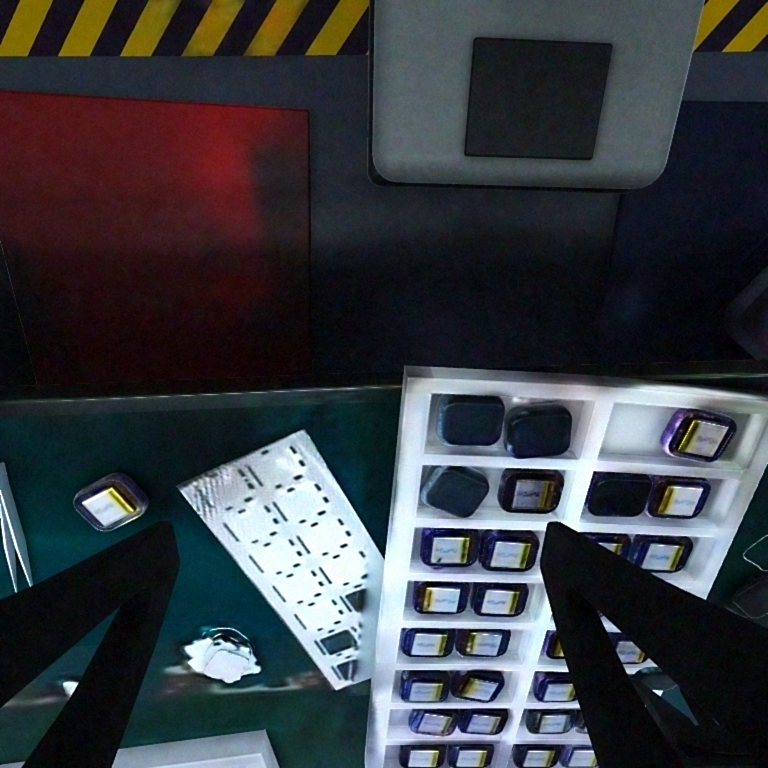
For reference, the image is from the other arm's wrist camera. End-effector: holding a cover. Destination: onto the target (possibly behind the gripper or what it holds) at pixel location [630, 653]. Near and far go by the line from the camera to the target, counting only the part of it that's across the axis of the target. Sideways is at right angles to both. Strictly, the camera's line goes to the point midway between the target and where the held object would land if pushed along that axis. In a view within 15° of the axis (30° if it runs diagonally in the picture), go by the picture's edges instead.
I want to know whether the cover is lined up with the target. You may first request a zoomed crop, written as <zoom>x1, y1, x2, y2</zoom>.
<zoom>560, 590, 700, 730</zoom>
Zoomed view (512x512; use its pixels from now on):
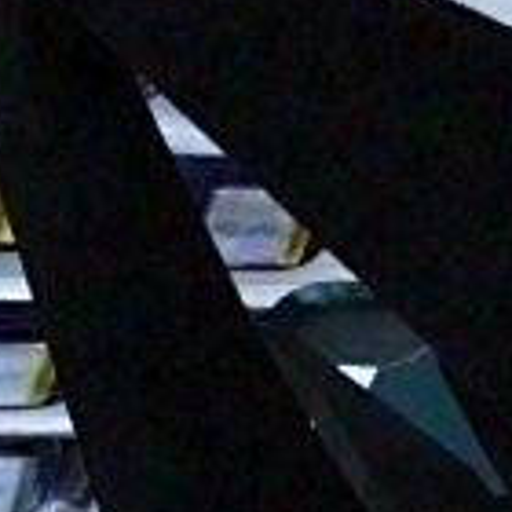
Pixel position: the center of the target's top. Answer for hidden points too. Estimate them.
(257,231)
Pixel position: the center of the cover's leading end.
(351,318)
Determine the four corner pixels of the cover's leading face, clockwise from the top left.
(220,348), (304,276), (487,287), (394,357)
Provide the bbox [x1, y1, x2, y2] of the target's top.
[188, 192, 329, 268]
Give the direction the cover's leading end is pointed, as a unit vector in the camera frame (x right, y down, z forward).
[-0.03, -0.59, 0.80]
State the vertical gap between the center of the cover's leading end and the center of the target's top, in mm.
27.4 mm
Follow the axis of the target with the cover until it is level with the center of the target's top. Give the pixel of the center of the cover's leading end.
(286,211)
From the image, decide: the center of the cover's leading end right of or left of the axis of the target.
Right
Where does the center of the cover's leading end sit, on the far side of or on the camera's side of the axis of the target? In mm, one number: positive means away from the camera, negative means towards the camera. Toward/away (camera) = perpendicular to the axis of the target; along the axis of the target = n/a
-2.6
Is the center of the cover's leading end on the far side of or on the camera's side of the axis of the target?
Camera's side
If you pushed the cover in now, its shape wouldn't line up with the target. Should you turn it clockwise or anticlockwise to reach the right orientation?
Turn it anticlockwise.
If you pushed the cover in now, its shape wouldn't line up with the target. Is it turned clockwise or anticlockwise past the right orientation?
It's turned clockwise past it.
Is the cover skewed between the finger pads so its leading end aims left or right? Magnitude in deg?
Can't tell exactly from this view: probably between 27° left and 22° right. I'd look again from closer, or from another side.
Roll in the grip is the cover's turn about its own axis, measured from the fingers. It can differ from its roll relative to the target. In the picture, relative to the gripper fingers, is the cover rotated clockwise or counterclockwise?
It's rotated clockwise.
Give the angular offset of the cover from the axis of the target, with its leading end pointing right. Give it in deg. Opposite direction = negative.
8
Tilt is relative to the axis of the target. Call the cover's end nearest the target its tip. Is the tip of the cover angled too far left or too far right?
Too far right
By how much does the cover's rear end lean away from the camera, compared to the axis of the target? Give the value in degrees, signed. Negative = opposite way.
11
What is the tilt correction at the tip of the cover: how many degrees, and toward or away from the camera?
11° away from the camera
